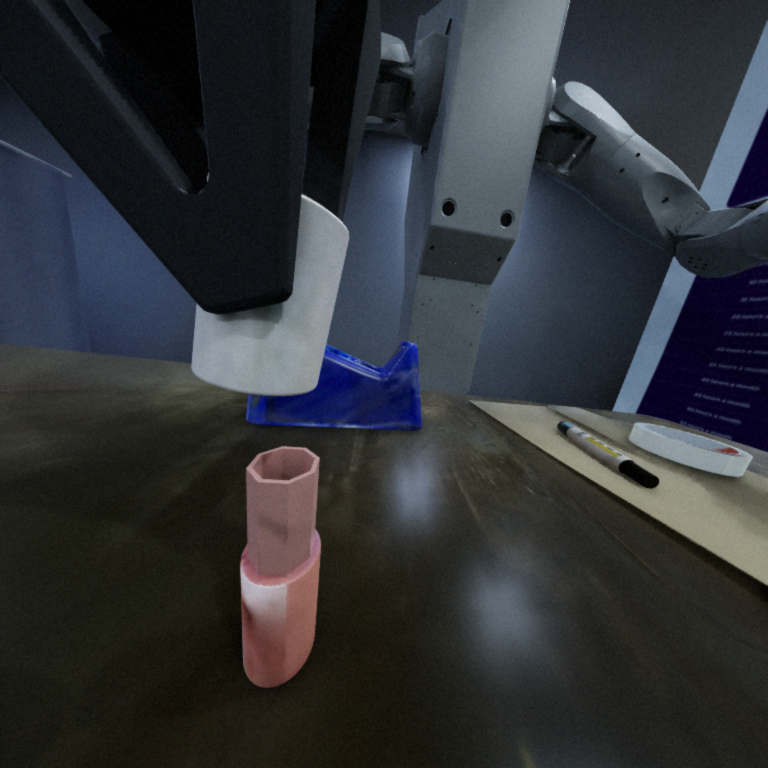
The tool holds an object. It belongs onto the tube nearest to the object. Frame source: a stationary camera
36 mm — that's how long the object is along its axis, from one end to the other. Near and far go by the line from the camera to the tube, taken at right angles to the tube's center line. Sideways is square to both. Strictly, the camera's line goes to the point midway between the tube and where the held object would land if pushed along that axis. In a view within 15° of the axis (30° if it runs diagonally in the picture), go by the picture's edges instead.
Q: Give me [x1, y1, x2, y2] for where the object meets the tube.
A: [50, 230, 430, 610]
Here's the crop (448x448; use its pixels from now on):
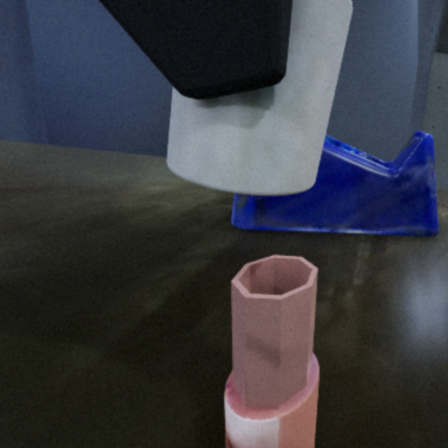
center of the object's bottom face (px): x=249, y=172
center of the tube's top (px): x=277, y=274
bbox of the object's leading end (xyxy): [167, 153, 314, 197]
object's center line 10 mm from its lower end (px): x=256, y=123
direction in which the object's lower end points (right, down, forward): [-0.27, 0.93, 0.23]
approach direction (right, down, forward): [-0.12, 0.97, 0.23]
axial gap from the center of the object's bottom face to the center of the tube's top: 29.2 mm
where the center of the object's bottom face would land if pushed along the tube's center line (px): x=249, y=297
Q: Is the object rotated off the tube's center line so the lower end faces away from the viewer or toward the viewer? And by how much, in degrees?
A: 4 degrees away
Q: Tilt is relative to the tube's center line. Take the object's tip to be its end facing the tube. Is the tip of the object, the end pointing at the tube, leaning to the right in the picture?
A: No
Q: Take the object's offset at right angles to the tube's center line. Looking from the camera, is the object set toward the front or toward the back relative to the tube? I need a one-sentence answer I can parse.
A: It is set toward the front.
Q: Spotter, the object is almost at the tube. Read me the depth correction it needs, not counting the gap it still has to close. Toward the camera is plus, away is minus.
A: -8.2 mm
